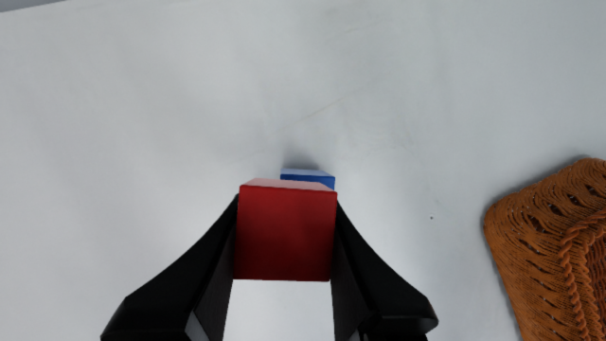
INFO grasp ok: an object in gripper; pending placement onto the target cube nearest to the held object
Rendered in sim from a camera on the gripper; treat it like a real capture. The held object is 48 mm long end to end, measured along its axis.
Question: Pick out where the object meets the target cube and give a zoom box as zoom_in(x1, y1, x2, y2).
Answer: zoom_in(220, 120, 380, 280)
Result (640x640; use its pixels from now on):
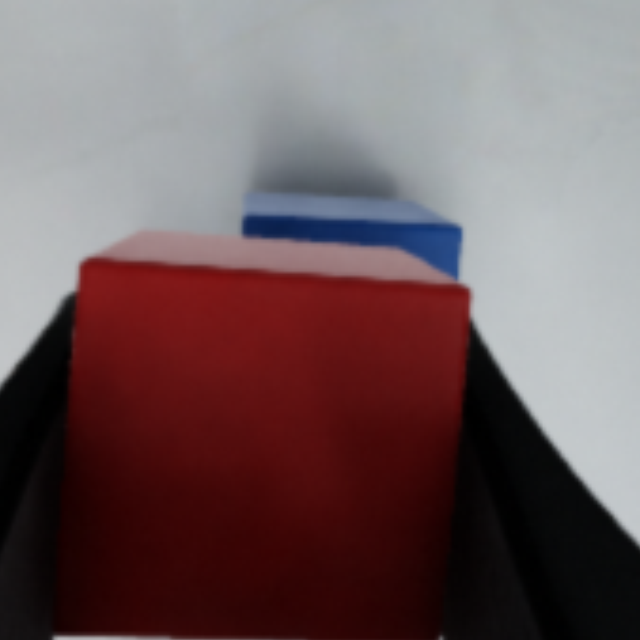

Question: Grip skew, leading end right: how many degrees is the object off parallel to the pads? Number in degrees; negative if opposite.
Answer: 0

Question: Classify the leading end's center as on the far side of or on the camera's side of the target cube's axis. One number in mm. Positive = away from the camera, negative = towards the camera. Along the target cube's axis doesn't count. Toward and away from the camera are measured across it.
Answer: -6.8

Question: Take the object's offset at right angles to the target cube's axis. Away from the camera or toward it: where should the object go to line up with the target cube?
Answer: Away from it

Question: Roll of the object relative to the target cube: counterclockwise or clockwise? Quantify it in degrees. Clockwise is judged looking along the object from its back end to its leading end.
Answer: clockwise, 1°

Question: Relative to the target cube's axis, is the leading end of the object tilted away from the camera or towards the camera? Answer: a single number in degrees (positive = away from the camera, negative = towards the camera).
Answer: 4

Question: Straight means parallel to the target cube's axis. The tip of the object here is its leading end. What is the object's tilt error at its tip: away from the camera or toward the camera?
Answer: The tip is off by 4° away from the camera.

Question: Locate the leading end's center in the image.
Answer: [263, 364]

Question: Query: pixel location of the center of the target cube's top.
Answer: [347, 329]

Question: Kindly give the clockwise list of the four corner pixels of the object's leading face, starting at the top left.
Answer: [138, 228], [404, 248], [382, 495], [118, 482]

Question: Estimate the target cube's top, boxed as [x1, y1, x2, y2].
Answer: [230, 214, 465, 437]

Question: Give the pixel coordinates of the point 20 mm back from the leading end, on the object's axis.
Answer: [263, 395]

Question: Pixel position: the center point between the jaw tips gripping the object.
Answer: [267, 340]

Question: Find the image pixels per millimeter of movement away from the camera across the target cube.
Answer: 4.4

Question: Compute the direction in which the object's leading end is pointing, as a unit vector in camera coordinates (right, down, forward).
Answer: [-0.09, -0.04, 0.99]

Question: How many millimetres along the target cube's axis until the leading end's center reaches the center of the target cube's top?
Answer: Unclear at this size: about 22 to 41 mm. A closer look would help.

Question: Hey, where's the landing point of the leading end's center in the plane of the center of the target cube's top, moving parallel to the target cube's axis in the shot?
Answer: [260, 322]

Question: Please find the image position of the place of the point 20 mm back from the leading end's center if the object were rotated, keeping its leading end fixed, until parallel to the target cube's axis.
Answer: [265, 404]

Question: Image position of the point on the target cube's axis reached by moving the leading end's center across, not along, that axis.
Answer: [367, 372]

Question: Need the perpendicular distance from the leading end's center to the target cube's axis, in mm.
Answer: 19.3 mm
